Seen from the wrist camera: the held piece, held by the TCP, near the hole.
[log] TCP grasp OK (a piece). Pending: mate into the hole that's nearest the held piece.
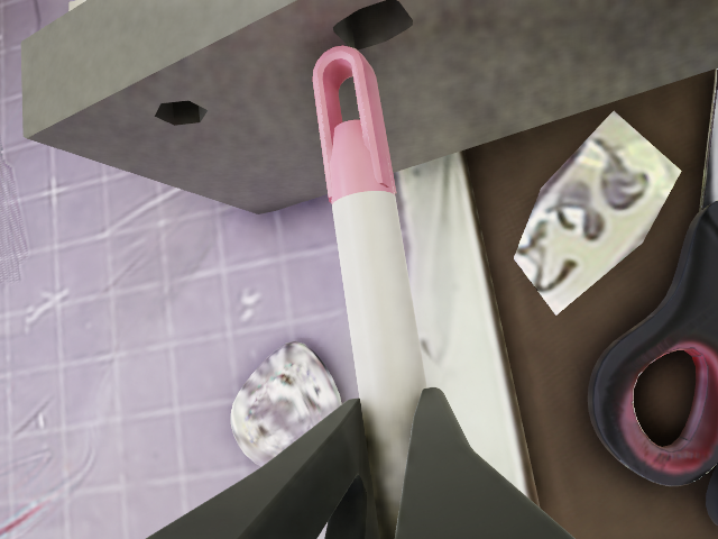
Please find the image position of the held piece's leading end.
(340, 54)

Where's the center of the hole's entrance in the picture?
(373, 26)

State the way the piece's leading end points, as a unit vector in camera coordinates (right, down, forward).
[-0.15, -0.97, 0.20]

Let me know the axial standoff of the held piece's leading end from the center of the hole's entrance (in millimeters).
3.2

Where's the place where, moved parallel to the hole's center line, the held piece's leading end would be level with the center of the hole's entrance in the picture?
(338, 41)

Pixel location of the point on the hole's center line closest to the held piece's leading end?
(375, 39)

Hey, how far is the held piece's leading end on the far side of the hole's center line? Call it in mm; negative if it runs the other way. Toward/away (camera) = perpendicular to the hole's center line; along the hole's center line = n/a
+2.9

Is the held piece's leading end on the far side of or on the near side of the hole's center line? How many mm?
2.9 mm to the far side
